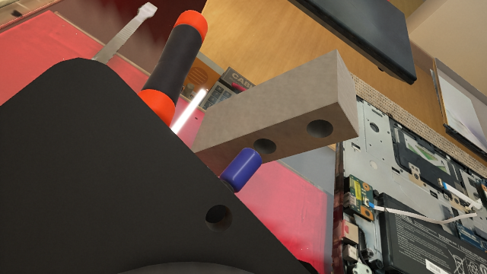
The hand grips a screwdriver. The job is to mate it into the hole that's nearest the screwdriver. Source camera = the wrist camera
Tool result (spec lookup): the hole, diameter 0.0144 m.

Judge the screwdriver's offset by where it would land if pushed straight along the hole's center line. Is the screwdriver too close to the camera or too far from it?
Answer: Too close
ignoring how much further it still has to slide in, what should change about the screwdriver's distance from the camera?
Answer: make it farther
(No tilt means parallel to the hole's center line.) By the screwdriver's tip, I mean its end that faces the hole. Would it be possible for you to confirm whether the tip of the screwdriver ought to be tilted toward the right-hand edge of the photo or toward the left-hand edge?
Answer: It ought to be tilted toward the left-hand edge.
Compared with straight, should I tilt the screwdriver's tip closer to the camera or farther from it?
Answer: Farther from the camera.
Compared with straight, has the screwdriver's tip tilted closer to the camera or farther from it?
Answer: Closer to the camera.
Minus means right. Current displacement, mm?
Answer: 5.6 mm
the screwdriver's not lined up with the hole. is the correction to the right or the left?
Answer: to the right
